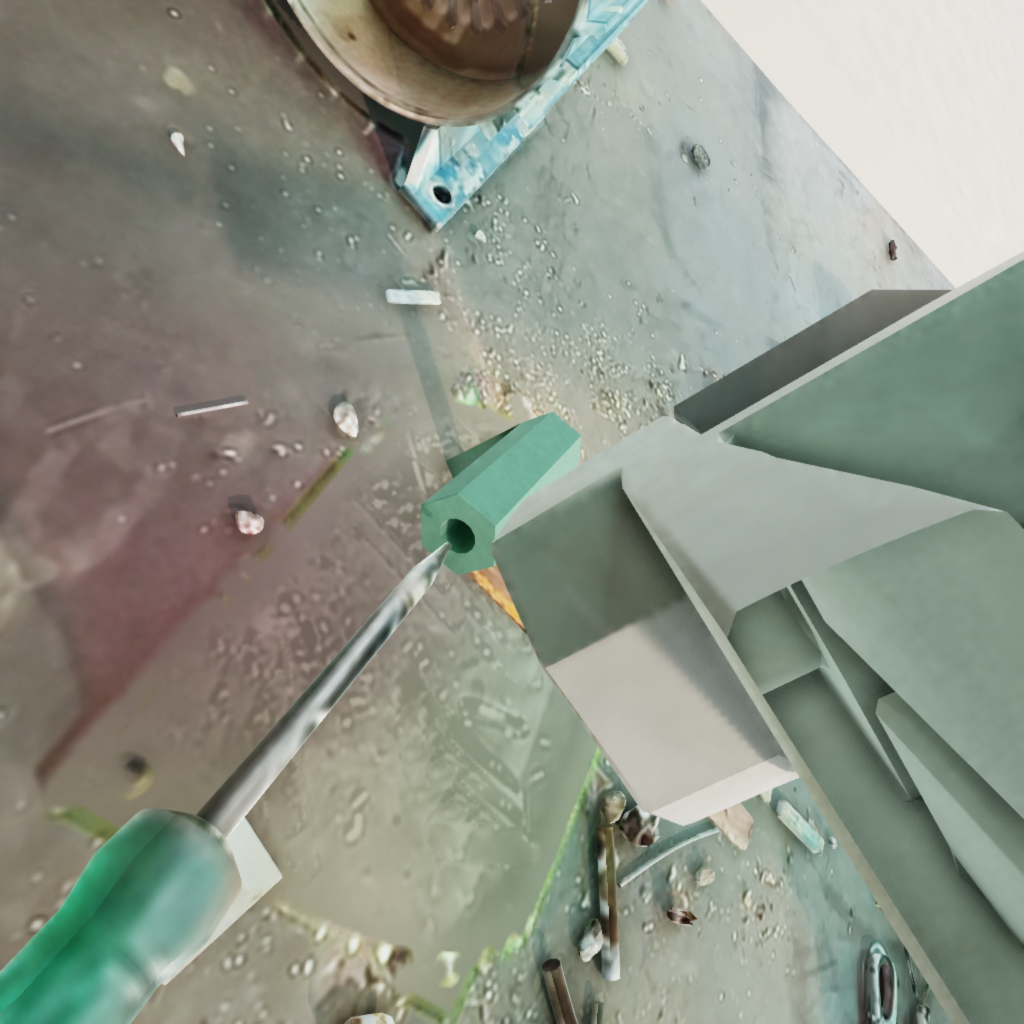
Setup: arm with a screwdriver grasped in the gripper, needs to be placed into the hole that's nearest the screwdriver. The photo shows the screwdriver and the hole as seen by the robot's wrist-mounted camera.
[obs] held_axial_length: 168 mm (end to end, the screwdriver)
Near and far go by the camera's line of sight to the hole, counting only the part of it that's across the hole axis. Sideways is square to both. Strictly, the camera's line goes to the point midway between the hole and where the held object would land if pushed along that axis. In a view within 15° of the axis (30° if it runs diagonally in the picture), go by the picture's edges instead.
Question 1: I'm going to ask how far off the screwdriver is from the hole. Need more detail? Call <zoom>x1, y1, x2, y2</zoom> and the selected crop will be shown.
<zoom>350, 500, 490, 640</zoom>
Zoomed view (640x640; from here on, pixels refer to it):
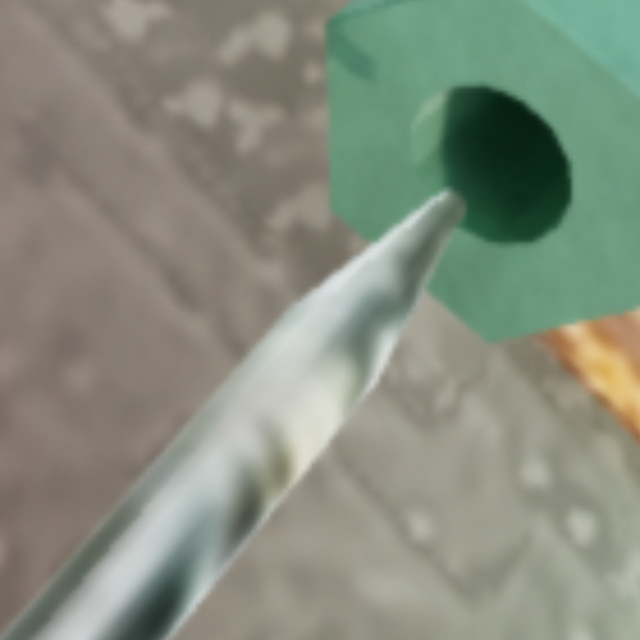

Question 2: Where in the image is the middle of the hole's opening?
[490, 165]

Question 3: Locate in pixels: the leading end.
[451, 204]

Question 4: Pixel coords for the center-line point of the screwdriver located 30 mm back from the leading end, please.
[166, 542]

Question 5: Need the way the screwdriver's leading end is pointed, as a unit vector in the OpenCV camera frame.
[0.33, -0.45, 0.83]

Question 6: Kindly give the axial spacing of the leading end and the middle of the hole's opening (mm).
4 mm

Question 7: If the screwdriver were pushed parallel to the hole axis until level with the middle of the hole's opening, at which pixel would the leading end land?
[488, 168]

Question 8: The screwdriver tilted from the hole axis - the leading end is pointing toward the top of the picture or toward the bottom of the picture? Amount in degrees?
Up, 3.6°

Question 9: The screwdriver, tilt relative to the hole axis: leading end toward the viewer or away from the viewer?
Away

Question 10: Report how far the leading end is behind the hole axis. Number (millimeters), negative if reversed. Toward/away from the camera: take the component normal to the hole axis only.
0
